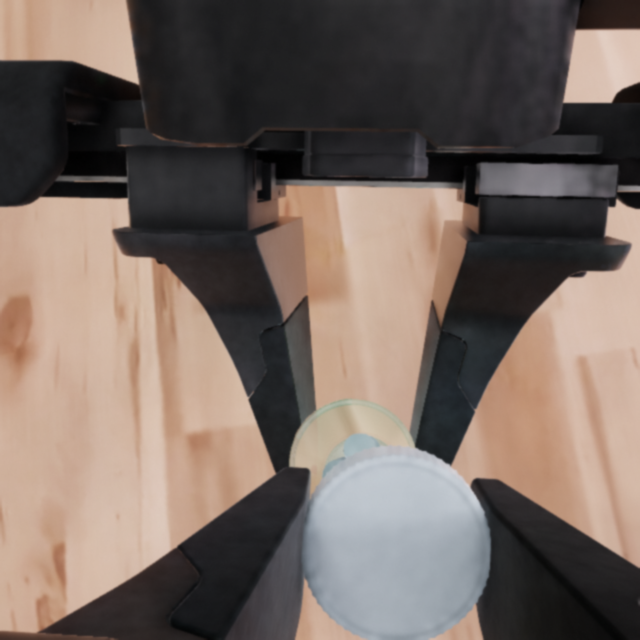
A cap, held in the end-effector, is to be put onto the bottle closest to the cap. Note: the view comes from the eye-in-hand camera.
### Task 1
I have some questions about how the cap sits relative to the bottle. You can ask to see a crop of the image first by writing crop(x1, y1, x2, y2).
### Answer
crop(210, 300, 550, 640)
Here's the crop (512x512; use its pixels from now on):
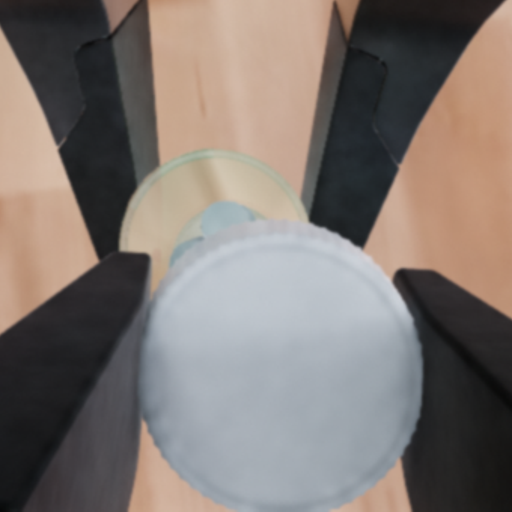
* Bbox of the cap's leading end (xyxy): [138, 217, 412, 489]
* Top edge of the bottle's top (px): (213, 148)
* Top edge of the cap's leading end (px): (273, 217)
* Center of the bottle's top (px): (215, 245)
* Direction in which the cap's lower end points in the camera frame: [0.04, -0.01, 1.00]
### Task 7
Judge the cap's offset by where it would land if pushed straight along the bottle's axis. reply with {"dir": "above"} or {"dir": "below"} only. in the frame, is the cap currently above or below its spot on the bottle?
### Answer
{"dir": "below"}
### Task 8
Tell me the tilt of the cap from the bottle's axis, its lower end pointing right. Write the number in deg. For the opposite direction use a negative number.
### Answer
-2
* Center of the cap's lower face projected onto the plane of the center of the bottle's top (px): (271, 346)
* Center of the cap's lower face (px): (275, 353)
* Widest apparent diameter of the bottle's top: 200 px
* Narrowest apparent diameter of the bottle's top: 192 px
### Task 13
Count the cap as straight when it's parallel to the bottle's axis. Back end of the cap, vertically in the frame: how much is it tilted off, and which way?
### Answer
16°, down
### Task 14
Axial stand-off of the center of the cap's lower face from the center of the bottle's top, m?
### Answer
Can't tell exactly from nearly end-on: roughly 0.0140 to 0.0270 m. A look from the side would settle it.
